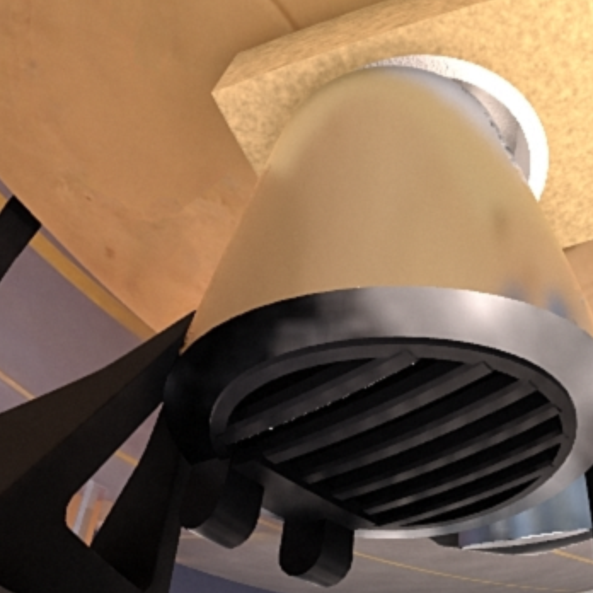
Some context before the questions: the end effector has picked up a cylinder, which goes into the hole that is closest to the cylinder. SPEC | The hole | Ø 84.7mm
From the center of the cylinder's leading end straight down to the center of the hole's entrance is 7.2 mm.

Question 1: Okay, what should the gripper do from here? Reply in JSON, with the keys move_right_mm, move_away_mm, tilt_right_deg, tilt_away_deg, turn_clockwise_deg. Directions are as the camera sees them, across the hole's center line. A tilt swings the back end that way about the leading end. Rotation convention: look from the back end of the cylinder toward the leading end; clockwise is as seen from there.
{"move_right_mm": 9.9, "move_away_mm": 5.5, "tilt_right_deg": -1, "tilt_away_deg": 9, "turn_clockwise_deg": 0}

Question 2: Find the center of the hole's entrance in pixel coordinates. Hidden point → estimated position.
(418, 179)

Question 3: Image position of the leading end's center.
(391, 180)

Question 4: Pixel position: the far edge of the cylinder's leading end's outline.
(397, 273)

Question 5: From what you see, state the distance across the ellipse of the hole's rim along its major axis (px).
227 px

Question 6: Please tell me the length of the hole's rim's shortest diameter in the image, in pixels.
185 px

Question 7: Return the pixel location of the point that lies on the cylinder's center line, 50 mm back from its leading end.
(392, 267)

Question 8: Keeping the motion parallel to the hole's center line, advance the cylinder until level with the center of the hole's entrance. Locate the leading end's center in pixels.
(390, 168)

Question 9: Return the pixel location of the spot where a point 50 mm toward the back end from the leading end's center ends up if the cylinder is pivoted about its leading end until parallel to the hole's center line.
(392, 287)
